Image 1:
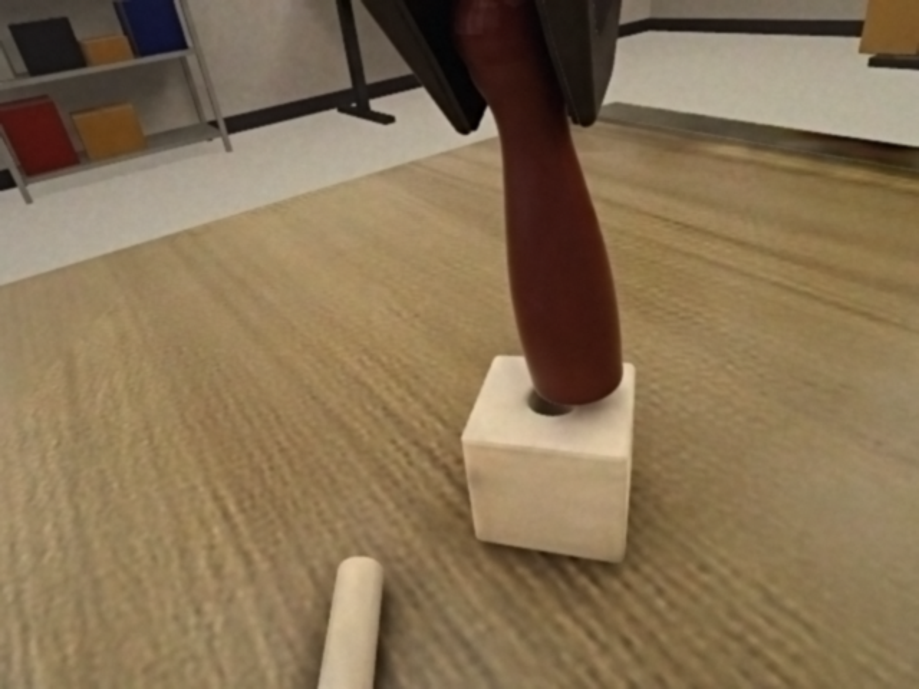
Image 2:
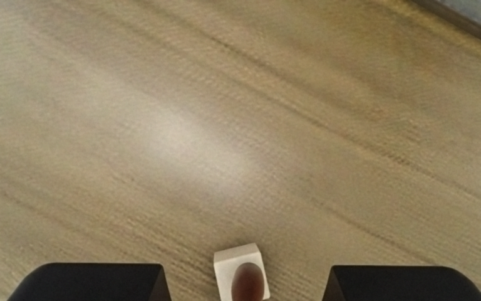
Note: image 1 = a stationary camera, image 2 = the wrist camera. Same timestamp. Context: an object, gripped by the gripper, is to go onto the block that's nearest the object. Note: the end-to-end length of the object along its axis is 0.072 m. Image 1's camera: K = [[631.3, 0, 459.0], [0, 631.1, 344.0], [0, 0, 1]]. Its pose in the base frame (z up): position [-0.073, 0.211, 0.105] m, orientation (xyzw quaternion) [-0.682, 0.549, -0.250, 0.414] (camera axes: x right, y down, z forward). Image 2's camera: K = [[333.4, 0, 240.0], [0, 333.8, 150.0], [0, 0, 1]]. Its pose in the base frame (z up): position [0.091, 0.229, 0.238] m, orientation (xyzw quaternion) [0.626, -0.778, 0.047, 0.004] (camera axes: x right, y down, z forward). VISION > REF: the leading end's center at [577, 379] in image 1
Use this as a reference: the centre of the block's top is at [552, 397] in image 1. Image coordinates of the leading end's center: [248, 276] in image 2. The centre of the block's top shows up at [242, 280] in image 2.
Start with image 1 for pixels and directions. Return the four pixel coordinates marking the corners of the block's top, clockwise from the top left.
[494, 352], [636, 360], [627, 457], [458, 439]

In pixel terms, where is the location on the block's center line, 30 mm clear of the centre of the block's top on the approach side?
[546, 257]

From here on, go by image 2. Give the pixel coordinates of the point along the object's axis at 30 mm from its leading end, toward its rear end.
[248, 297]

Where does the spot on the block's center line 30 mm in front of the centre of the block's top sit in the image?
[246, 299]

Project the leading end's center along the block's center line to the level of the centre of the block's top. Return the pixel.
[248, 274]

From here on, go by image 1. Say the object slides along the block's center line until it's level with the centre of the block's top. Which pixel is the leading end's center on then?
[577, 391]

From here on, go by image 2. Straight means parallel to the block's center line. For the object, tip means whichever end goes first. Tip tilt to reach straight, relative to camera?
2° away from the camera.

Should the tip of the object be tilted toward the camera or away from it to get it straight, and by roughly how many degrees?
Away from the camera, 2°

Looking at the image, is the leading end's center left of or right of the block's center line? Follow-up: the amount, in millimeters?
Right, 5 mm

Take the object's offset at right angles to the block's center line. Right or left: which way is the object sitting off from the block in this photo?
right

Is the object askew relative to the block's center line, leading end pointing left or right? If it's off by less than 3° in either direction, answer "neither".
Right

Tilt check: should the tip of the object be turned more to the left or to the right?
left

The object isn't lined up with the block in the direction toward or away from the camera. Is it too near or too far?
Too near
